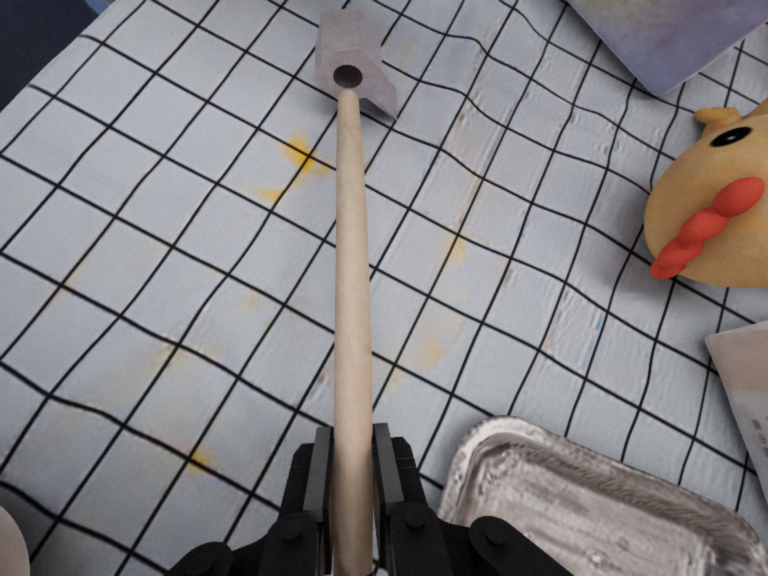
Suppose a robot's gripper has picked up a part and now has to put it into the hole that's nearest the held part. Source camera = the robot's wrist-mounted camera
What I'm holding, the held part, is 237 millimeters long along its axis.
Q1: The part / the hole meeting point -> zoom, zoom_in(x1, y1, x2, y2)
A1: zoom_in(280, 30, 440, 190)
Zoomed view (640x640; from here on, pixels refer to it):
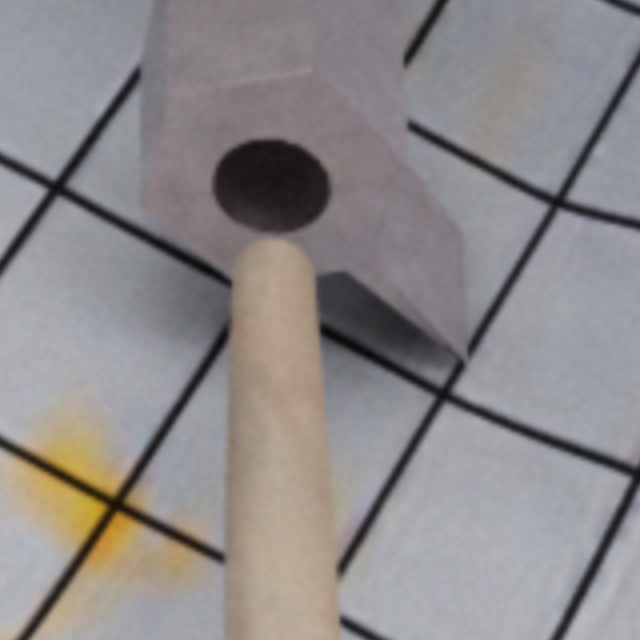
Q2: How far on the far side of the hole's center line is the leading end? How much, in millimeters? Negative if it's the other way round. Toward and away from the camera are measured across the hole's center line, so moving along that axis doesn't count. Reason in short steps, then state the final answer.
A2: Leading end at (273, 272), hole at (272, 189)
Gap along the axis ≈ 16.4 mm
Pushed straight in, it lands at (272, 178)
Its miss has a component of 10.7 px nearer to the camera
Scale that way ≈ 5.6 px/mm
Offset = 10.7 / 5.6 = 1.9 mm
=> -1.9
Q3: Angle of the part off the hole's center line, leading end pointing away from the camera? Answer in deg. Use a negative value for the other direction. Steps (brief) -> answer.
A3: Leading end at (273, 272)
50 mm back along its center line: (276, 524)
If it were straight, that would be at (277, 584)
The difference has a component of 50.0 px nearer to the camera
At about 4.25 px/mm, that's 50.0 / 4.25 = 11.8 mm
Its rear end leans asin(11.8 / 50) = 14° that way, so its leading end points further from the camera
=> +14
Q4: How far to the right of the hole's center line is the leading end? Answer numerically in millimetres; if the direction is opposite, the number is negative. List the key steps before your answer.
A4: Leading end at (273, 272), hole at (272, 189)
Gap along the axis ≈ 16.4 mm
Pushed straight in, it lands at (272, 178)
Its miss has a component of 0.7 px to the right
Scale that way ≈ 6.79 px/mm
Offset = 0.7 / 6.79 = 0.1 mm
=> +0.1
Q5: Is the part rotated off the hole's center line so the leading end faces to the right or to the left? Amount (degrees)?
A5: 0 degrees
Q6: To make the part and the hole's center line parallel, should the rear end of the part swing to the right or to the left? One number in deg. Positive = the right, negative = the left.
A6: 0
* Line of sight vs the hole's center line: 45 degrees
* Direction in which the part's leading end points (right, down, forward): [-0.05, -0.90, 0.44]
